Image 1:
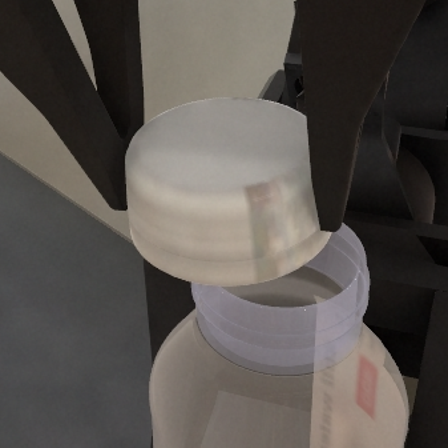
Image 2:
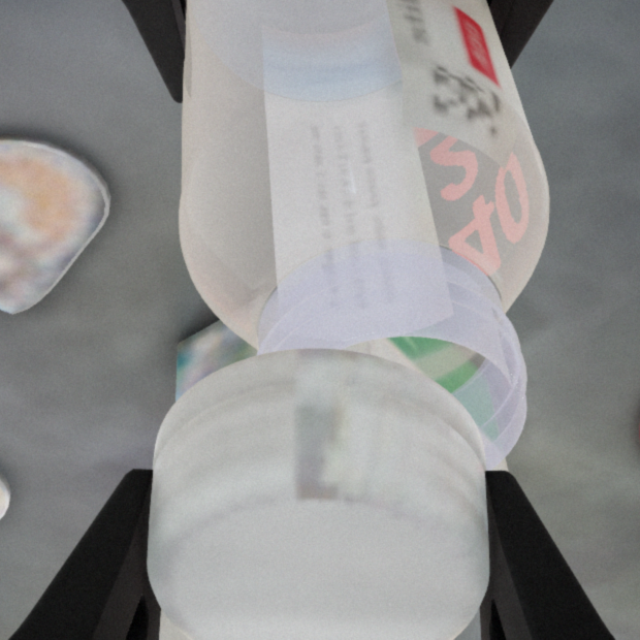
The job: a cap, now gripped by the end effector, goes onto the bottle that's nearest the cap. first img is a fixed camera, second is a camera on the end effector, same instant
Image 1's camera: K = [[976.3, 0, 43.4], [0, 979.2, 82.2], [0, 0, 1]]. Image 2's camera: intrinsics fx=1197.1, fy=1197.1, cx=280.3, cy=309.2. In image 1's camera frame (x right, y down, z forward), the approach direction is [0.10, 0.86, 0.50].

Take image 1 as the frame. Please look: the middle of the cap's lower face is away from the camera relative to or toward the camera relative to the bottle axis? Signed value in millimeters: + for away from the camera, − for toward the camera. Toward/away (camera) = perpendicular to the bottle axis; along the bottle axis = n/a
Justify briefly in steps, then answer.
Image 1: leading end at [230, 223], bottle at [278, 251]
Image 2: leading end at [319, 459], bottle at [394, 426]
Let g be the gap along the axis, d the offset away from image 1's camera, and s the offset to the right in image 1
s ≈ -10.0 mm
In image 1 it looks 5.0 mm out along the axis: 0.76 g + 0.65 d + 0.02 s = 5.0
In image 2 it looks 2.8 mm out along the axis: 0.75 g - 0.65 d - 0.05 s = 2.8
Solving: g = 5.0 mm, d = 2.2 mm
=> 2.2
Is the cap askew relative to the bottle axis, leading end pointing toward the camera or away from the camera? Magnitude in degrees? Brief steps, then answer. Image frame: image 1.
Leading end at [230, 223]
20 mm back along its center line: [222, 143]
If it were straight, that would be at [229, 144]
The difference has a component of 2.0 px away from the camera
At about 2.84 px/mm, that's 2.0 / 2.84 = 0.7 mm
Its back end leans asin(0.7 / 20) = 2° that way, so its leading end points toward the camera
=> 2° toward
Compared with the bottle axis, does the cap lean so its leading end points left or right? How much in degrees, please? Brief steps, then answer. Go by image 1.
Leading end at [230, 223]
20 mm back along its center line: [222, 143]
If it were straight, that would be at [229, 144]
The difference has a component of 7.6 px left
At about 5.08 px/mm, that's 7.6 / 5.08 = 1.5 mm
Its back end leans asin(1.5 / 20) = 4° that way, so its leading end points right
=> 4° right
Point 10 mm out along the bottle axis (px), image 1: [279, 213]
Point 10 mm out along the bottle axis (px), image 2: [403, 486]
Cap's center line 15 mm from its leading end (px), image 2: [317, 556]
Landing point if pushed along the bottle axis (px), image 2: [316, 430]
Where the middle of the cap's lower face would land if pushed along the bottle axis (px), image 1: [230, 242]
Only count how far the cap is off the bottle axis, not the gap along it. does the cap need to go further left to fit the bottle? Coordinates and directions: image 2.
no
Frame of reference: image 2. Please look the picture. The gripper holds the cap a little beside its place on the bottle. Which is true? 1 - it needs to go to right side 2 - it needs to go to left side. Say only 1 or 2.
1
